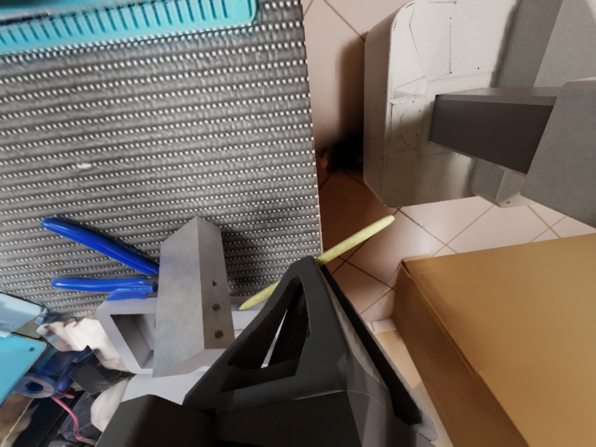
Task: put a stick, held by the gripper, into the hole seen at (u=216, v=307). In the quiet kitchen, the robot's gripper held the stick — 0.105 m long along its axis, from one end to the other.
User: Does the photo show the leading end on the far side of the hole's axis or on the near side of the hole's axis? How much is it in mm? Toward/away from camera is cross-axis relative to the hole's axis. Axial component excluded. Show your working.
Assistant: Leading end at (239, 308), hole at (216, 307)
Gap along the axis ≈ 17.7 mm
Pushed straight in, it lands at (219, 320)
Its miss has a component of 3.2 px to the near side
Scale that way ≈ 1.14 px/mm
Offset = 3.2 / 1.14 = 2.8 mm
Final answer: Near side, 2.8 mm
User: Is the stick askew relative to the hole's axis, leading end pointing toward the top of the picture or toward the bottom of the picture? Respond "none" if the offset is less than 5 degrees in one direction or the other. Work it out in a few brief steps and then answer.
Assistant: Leading end at (239, 308)
50 mm back along its center line: (305, 269)
If it were straight, that would be at (305, 270)
The difference has a component of 0.9 px toward the top of the picture
At about 1.79 px/mm, that's 0.9 / 1.79 = 0.5 mm
Its back end leans asin(0.5 / 50) = 1° that way, so its leading end points toward the bottom of the picture
Final answer: none
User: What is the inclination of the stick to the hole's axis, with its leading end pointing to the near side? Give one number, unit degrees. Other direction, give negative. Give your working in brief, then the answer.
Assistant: If it were straight, the stick would be seen about 53° from end-on
It's seen about 53° from end-on
Its back end leans 53 - 53 = 0°
Final answer: 0
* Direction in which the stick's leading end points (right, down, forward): [-0.80, 0.54, 0.25]
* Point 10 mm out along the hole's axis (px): (227, 300)
